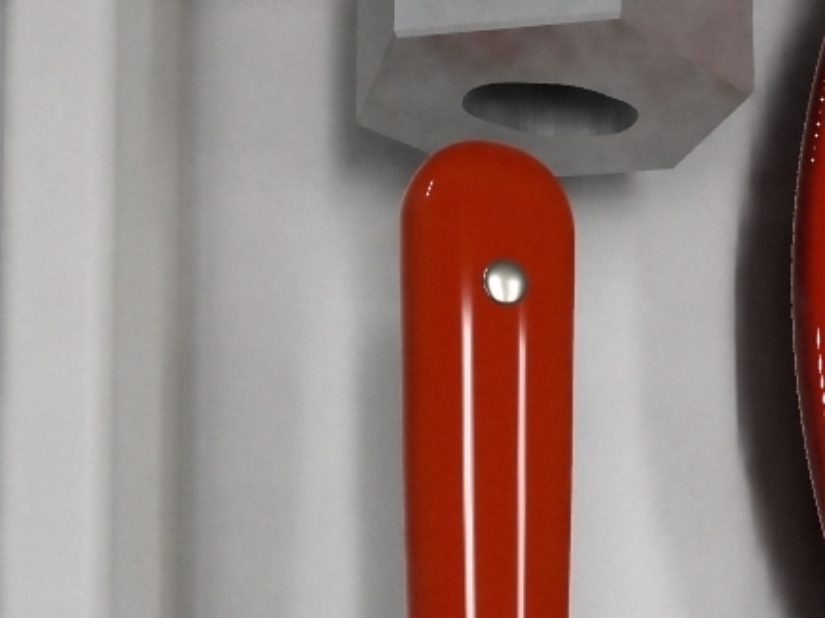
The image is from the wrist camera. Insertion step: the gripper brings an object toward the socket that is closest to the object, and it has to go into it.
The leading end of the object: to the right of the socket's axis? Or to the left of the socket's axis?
left

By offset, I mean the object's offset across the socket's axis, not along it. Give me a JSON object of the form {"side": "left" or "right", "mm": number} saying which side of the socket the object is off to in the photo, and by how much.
{"side": "left", "mm": 6.9}

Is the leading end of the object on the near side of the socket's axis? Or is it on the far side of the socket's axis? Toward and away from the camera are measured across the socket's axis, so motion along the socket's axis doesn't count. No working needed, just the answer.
near side

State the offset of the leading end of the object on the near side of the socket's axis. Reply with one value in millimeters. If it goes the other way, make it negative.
7.6

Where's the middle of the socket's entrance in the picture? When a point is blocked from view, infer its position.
x=551, y=110

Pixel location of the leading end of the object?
x=488, y=144

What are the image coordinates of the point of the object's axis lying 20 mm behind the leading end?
x=488, y=326

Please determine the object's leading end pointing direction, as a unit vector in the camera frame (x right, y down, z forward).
[-0.01, -0.99, 0.12]

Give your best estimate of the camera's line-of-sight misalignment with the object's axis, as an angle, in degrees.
67

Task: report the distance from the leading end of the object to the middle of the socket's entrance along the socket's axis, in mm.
7.3

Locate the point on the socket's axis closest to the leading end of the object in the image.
x=551, y=172

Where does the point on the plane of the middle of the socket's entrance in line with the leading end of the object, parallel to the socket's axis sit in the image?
x=488, y=79
